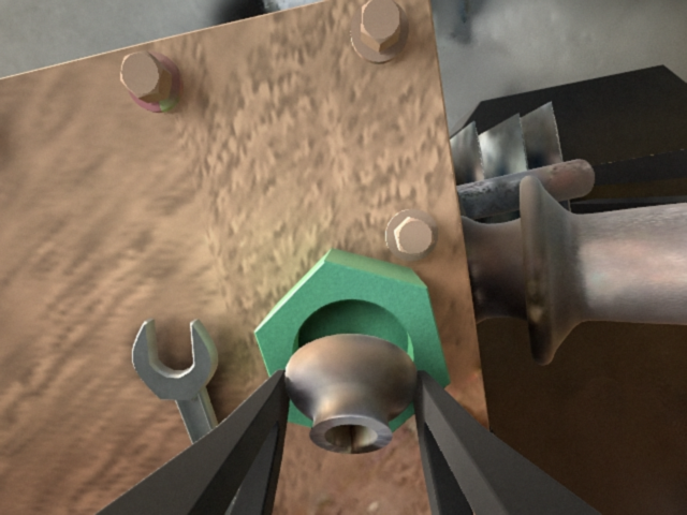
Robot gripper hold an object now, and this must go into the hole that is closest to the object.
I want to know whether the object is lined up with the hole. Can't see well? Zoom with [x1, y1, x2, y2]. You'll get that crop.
[280, 270, 490, 480]
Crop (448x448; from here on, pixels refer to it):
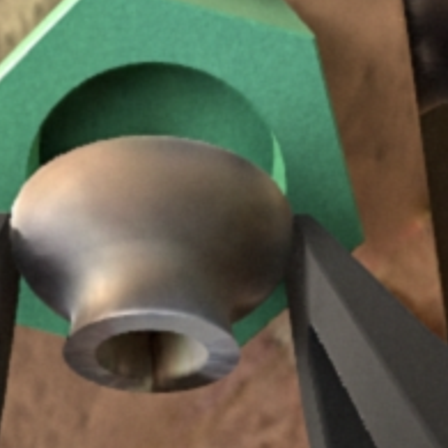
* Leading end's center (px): (151, 217)
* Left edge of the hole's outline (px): (25, 181)
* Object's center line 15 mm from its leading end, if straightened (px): (149, 275)
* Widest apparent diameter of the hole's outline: 261 px
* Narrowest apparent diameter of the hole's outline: 242 px
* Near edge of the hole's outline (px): (159, 61)
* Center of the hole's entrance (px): (154, 187)
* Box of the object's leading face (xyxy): [16, 129, 288, 286]
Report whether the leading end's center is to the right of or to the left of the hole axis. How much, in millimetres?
Left, 0.3 mm
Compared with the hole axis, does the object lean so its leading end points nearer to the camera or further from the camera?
Nearer
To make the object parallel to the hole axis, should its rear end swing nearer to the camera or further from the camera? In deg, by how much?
Nearer, 28 deg
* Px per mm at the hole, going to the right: 5.8
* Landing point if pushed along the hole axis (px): (152, 184)
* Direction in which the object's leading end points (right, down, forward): [0.02, -0.60, 0.80]
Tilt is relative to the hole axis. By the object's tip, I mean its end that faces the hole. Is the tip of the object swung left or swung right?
It's swung left.
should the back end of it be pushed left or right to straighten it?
left
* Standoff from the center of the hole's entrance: 10.9 mm
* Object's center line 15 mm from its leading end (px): (151, 314)
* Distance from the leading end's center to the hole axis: 0.6 mm
